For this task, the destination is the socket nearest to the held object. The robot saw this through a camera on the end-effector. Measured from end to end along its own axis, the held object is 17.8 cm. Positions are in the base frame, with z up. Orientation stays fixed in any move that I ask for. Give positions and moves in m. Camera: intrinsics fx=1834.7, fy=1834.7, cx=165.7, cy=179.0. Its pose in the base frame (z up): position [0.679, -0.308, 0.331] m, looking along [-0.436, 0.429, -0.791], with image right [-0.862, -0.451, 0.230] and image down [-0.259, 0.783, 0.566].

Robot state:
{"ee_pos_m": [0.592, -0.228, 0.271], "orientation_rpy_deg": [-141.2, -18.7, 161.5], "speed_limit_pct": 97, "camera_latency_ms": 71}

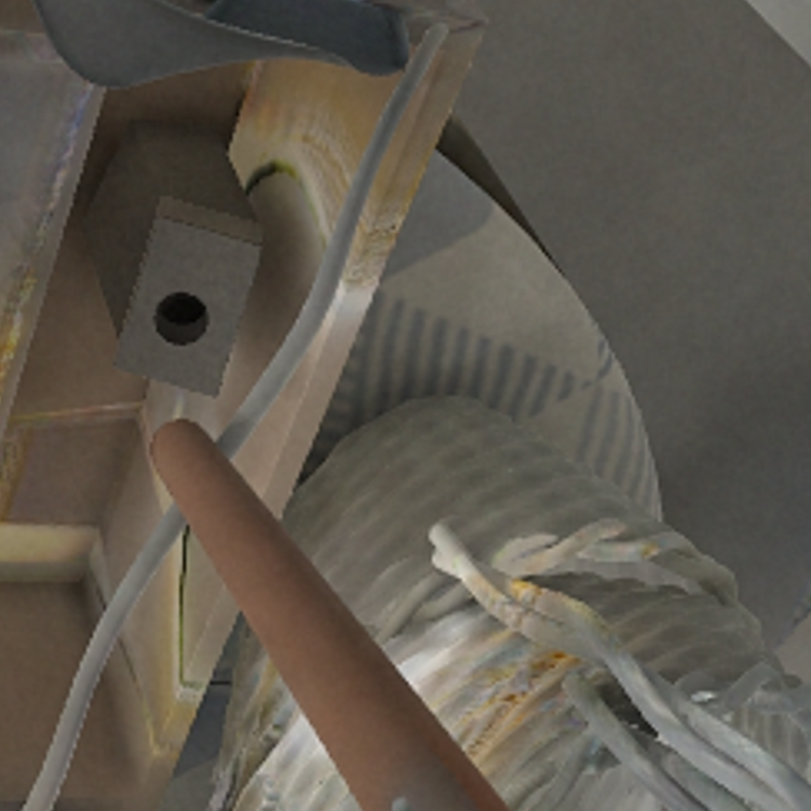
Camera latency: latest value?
71 ms
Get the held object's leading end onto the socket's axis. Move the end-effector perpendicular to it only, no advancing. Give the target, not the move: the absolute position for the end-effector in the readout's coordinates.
[0.593, -0.229, 0.270]
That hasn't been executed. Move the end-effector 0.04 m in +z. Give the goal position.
[0.592, -0.228, 0.311]
